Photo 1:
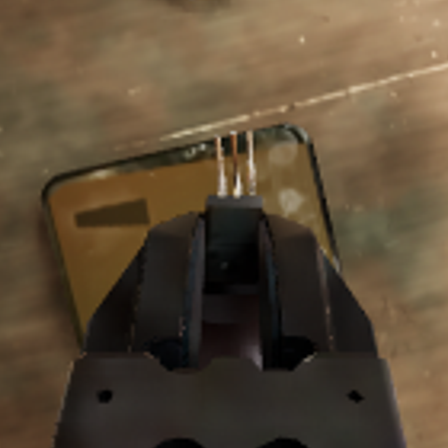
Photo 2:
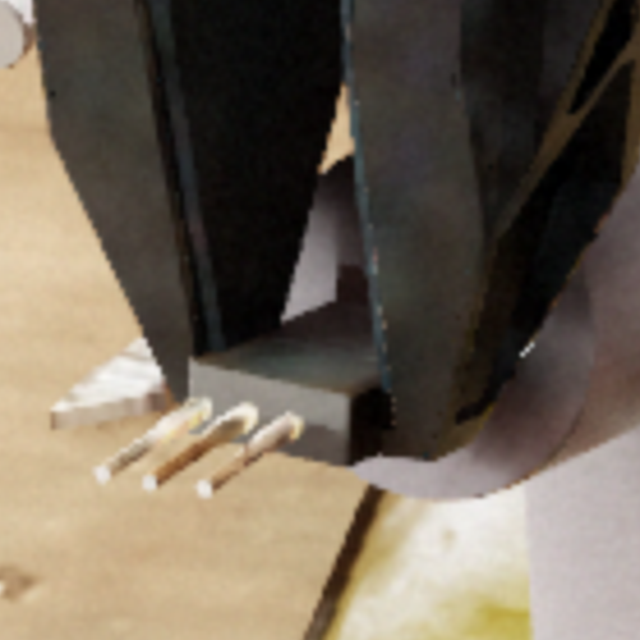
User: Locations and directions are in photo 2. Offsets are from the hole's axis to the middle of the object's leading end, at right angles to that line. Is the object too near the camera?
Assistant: No
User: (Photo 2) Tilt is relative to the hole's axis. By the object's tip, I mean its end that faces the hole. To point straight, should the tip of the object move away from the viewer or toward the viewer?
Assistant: away
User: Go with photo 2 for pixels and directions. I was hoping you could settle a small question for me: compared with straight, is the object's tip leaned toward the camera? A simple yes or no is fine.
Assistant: Yes
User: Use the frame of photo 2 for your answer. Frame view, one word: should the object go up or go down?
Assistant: up
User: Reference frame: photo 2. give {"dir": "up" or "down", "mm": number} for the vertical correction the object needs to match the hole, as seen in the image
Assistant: {"dir": "up", "mm": 1.4}
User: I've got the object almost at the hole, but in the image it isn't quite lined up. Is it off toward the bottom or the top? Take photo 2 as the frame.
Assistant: bottom
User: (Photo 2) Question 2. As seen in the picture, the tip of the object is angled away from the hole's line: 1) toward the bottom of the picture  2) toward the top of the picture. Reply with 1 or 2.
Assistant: 2
